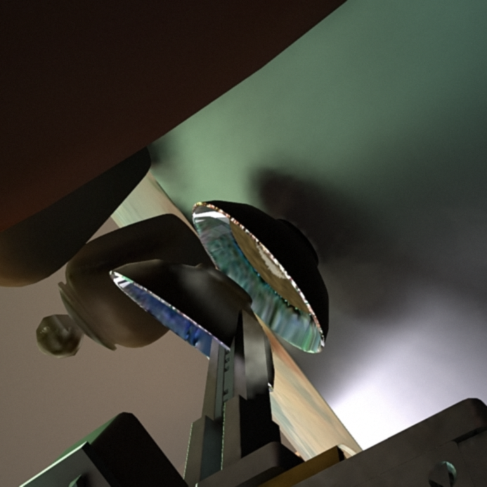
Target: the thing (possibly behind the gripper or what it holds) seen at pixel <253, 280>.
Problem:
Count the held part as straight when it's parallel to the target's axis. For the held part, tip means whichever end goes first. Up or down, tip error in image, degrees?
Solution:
Up 14°

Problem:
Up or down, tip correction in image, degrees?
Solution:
Down 14°

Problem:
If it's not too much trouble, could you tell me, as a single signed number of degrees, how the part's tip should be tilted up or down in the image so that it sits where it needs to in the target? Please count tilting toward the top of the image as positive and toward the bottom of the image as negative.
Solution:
-14°

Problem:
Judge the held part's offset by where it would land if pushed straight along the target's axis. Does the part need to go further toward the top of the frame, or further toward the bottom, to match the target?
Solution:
Further toward the bottom

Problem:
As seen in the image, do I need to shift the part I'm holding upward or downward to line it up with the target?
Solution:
downward

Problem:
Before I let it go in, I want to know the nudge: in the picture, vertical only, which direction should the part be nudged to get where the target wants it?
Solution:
Down
